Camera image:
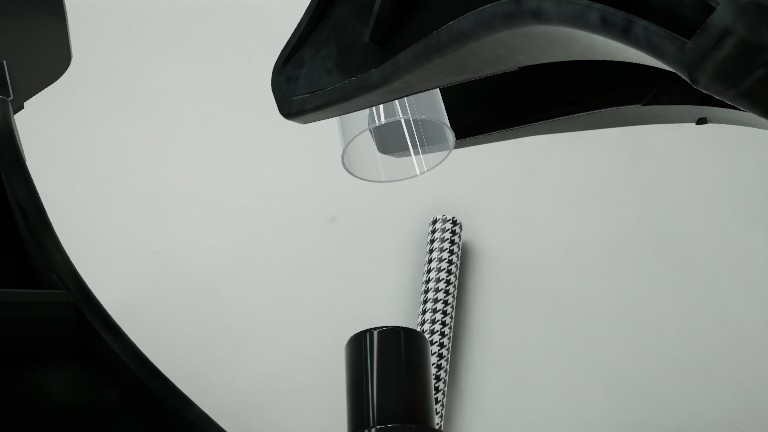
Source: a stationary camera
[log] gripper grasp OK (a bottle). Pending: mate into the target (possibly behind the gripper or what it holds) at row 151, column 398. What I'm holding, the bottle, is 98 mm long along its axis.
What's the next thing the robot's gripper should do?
Swing the bottle's back end 8° to the right, pivoting on its leading end. Move the bottle 10 mm to the right and 10 mm toward the viewer. Then guide it straight in.

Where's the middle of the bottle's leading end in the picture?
[386, 341]

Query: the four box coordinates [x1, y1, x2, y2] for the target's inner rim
[345, 118, 452, 181]

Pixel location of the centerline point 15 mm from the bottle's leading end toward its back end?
[390, 416]

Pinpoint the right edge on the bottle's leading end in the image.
[429, 337]

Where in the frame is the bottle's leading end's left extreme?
[344, 345]

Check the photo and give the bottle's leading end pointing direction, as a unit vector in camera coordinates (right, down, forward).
[-0.05, -0.86, 0.51]

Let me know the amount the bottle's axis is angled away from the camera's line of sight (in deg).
65°

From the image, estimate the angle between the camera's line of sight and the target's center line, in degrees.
58°

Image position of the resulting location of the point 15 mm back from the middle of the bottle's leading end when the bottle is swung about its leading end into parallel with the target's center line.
[402, 415]

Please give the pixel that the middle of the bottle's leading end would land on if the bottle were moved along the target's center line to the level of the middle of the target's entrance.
[354, 188]

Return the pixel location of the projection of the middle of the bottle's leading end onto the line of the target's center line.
[435, 307]
